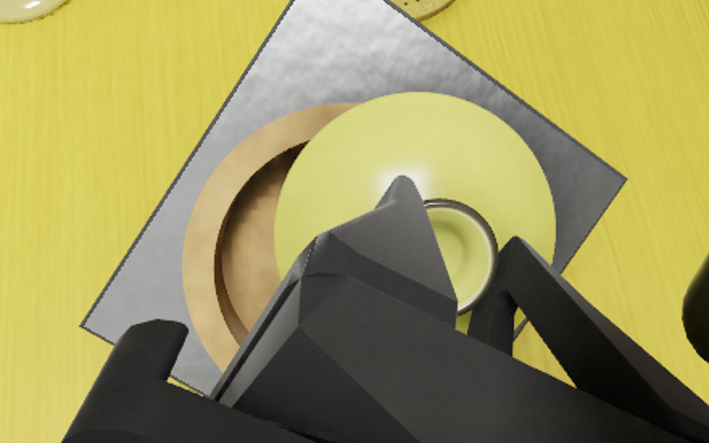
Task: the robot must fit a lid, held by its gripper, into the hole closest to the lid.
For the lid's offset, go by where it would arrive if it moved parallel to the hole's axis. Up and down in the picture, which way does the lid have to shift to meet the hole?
Down

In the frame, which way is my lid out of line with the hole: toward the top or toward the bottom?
top

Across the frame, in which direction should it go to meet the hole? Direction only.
left

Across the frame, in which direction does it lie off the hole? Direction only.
right

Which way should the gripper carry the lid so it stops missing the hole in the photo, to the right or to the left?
It should carry it to the left.
